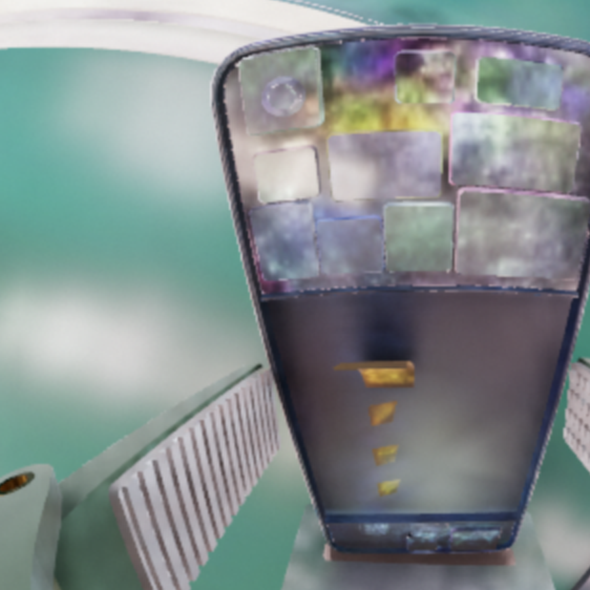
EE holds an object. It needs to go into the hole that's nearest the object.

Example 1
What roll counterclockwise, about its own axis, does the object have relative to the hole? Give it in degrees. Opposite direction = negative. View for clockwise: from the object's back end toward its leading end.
0
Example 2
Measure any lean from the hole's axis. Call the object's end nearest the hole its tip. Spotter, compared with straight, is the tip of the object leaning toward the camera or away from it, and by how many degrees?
Away from the camera, 19°
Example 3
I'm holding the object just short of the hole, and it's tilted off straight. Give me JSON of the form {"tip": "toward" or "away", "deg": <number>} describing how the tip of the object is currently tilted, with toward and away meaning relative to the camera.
{"tip": "away", "deg": 19}
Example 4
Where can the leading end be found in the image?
(421, 547)
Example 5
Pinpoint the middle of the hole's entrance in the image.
(420, 554)
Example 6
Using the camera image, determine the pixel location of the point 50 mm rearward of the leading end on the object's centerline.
(420, 470)
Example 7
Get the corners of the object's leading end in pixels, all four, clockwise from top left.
(341, 540), (501, 538), (503, 553), (340, 555)
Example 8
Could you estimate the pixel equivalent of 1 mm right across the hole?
2.4
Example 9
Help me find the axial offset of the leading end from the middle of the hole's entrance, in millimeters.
3.7 mm
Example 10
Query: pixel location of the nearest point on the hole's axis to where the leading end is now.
(421, 547)
